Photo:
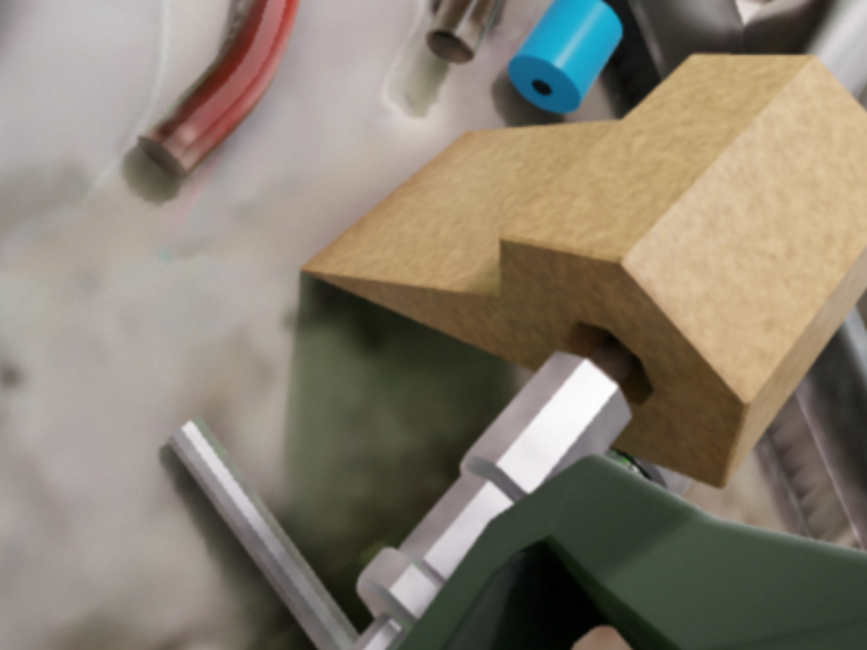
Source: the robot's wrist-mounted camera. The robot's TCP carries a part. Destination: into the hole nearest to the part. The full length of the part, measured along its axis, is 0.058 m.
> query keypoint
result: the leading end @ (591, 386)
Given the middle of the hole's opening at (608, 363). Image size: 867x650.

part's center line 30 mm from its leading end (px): (420, 595)
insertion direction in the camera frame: [0.63, -0.53, 0.56]
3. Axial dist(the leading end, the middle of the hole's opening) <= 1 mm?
no
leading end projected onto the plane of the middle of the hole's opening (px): (619, 355)
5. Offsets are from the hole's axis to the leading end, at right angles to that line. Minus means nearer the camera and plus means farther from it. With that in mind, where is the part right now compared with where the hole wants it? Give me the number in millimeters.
-3.3 mm
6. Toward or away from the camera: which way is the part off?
Toward the camera
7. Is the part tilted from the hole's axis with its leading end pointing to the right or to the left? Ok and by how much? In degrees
left, 1°
